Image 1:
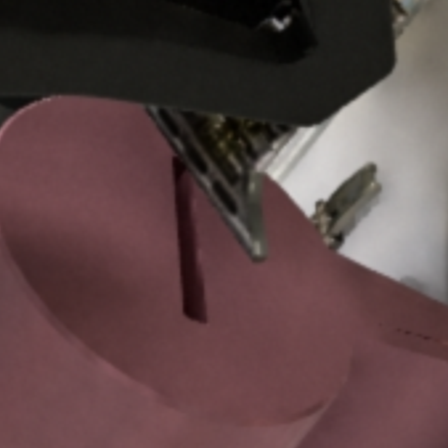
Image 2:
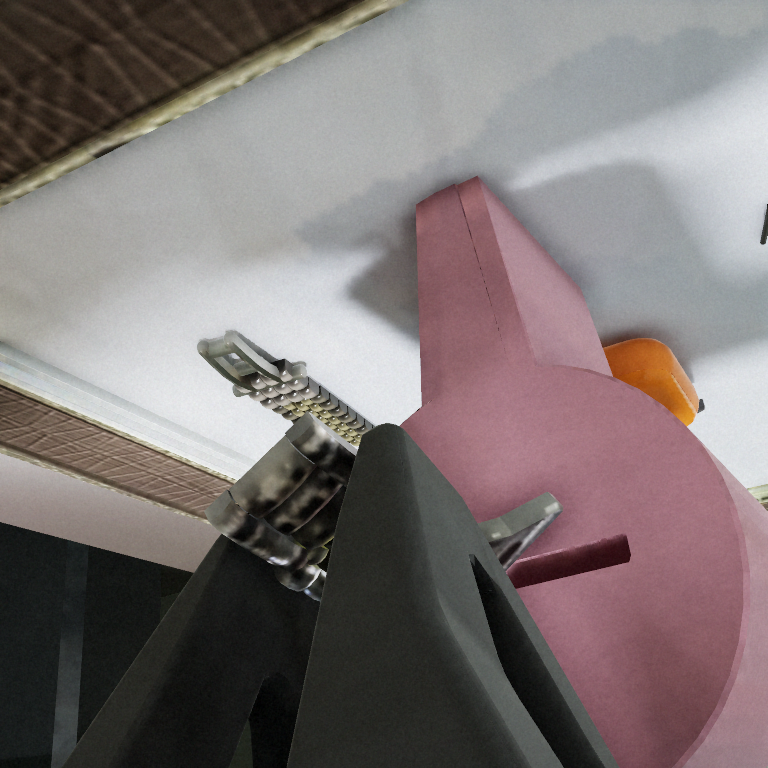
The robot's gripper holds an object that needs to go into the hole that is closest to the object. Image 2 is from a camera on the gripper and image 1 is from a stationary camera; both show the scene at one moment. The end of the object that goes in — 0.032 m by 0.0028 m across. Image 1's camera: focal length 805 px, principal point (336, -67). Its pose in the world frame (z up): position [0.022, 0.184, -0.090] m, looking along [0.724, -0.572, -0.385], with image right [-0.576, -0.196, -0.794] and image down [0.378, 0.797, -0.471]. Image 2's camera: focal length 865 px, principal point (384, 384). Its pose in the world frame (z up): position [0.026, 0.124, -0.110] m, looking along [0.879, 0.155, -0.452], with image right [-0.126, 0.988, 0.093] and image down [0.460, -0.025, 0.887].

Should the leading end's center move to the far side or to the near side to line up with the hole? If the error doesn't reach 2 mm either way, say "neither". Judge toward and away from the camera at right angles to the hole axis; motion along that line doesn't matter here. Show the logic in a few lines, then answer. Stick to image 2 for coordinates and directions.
Image 2: leading end at (469, 598), hole at (506, 577)
Image 1: leading end at (193, 174), hole at (187, 228)
Let g be the gap along the axis, d the offset away from image 2's camera, and s the offset downward in image 2
s ≈ 3.9 mm
In image 2 it looks 3.4 mm out along the axis: 0.46 g + 0.89 d - 0.03 s = 3.4
In image 1 it looks 6.1 mm out along the axis: 0.85 g + 0.53 d + 0.01 s = 6.1
Solving: g = 6.9 mm, d = 0.4 mm
So: neither
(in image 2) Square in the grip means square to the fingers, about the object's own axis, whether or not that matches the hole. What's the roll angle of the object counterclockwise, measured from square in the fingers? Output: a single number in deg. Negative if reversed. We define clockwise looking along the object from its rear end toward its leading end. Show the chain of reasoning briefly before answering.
Across its leading end, its midline runs from (383, 688) to (559, 503)
Square in the fingers, that would run from (370, 652) to (580, 536)
So it's rolled about 19° counterclockwise
So: +19
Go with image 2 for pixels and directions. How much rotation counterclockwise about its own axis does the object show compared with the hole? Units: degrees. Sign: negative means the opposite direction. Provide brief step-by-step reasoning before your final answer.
Across its leading end, its midline runs from (383, 688) to (559, 503)
Matched to the hole, that would run from (367, 625) to (588, 566)
So it's rolled about 32° counterclockwise
So: +32
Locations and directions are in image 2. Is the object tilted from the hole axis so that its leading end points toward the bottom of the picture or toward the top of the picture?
Down
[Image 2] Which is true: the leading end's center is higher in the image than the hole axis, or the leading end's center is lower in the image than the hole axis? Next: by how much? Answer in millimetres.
Lower, 3.9 mm
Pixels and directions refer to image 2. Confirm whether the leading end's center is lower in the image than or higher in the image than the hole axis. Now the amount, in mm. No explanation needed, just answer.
Lower, 3.9 mm
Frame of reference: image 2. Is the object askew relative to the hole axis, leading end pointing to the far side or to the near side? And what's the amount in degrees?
Near side, 8°
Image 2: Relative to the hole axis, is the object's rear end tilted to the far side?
Yes
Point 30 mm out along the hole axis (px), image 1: (306, 63)
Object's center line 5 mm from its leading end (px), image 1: (215, 147)
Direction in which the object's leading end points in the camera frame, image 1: [-0.64, 0.76, 0.05]
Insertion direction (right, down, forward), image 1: [-0.56, 0.81, 0.17]
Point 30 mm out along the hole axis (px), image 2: (375, 529)
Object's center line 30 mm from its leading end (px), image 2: (298, 519)
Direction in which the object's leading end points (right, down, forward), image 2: [0.62, 0.42, 0.66]
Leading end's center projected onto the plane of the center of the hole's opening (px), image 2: (495, 605)
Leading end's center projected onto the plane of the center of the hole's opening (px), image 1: (167, 211)
